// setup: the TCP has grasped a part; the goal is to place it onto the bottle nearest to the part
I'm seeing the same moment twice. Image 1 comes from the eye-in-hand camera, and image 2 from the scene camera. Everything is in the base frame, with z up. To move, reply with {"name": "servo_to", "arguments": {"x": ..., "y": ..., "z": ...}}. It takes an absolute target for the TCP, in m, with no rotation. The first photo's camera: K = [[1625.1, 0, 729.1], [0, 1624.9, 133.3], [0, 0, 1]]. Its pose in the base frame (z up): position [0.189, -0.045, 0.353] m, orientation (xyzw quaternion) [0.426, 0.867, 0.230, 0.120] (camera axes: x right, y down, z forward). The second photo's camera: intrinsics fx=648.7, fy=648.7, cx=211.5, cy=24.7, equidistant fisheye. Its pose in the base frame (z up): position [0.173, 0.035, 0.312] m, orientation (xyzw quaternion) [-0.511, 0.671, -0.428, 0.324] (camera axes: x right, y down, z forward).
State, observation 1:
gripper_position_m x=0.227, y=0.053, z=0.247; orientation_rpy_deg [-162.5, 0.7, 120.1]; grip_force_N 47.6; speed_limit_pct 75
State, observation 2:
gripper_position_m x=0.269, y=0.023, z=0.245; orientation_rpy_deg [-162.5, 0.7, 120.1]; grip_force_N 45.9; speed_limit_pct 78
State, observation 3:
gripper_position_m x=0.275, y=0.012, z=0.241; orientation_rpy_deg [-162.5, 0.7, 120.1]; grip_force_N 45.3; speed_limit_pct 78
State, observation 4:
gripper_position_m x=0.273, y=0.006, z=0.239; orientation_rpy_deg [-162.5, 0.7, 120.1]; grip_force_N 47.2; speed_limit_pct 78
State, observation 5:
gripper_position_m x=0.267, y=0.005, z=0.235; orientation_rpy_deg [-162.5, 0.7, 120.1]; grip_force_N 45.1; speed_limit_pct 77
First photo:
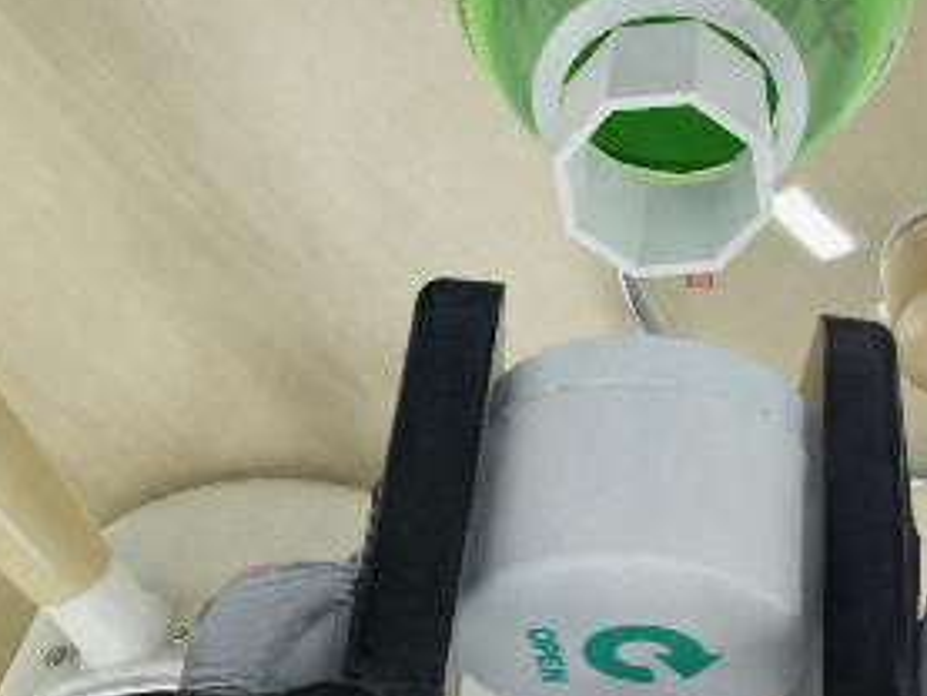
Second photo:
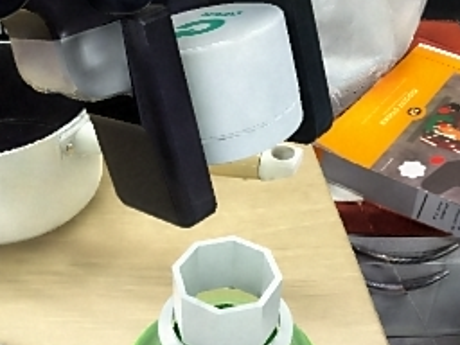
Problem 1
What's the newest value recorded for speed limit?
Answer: 77%
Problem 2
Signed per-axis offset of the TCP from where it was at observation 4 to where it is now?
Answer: x=-0.006, y=-0.001, z=-0.004
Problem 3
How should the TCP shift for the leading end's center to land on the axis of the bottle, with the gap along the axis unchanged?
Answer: {"name": "servo_to", "arguments": {"x": 0.267, "y": 0.004, "z": 0.235}}
